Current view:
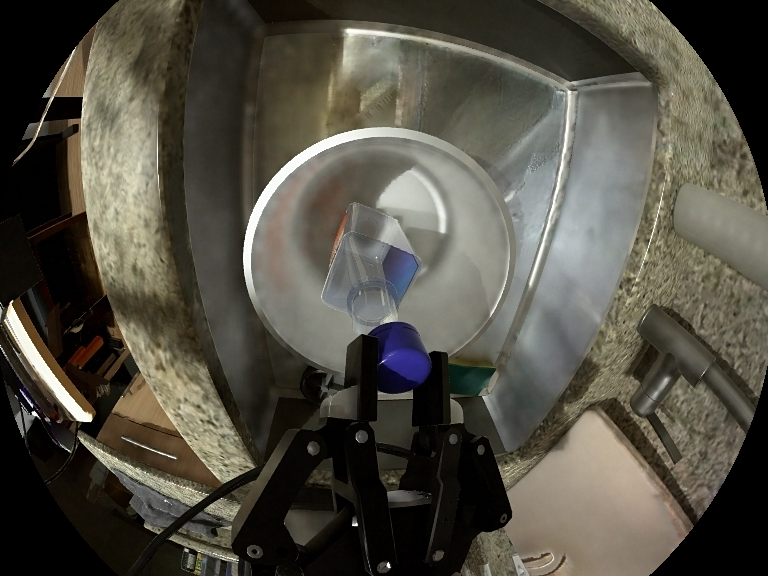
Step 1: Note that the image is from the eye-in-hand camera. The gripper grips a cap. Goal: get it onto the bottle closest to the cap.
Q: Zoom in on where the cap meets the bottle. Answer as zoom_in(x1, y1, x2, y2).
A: zoom_in(290, 250, 440, 400)
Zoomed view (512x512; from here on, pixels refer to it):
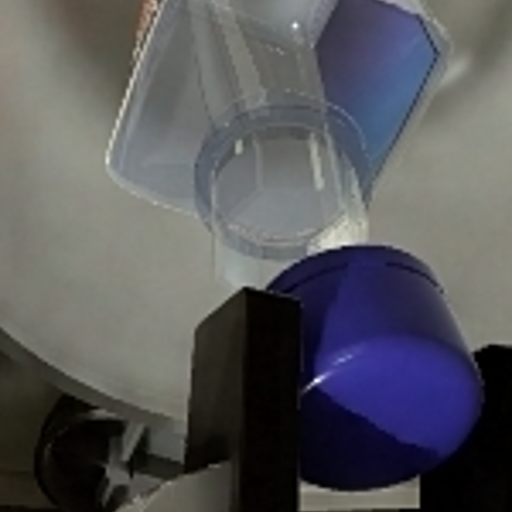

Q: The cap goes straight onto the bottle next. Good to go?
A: No. Tilt the cap's tail end 6° left and 3° to the near side, pivoting on its leading end. Shift the cap 0.0072 m left and 0.0074 m to the near side. Then slide it straight on.
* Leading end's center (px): [347, 326]
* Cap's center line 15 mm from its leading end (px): [370, 395]
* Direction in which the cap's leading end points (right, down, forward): [-0.20, -0.49, 0.85]
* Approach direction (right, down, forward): [-0.09, -0.47, 0.88]
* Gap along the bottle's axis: 0.0112 m
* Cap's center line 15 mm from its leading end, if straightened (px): [358, 394]
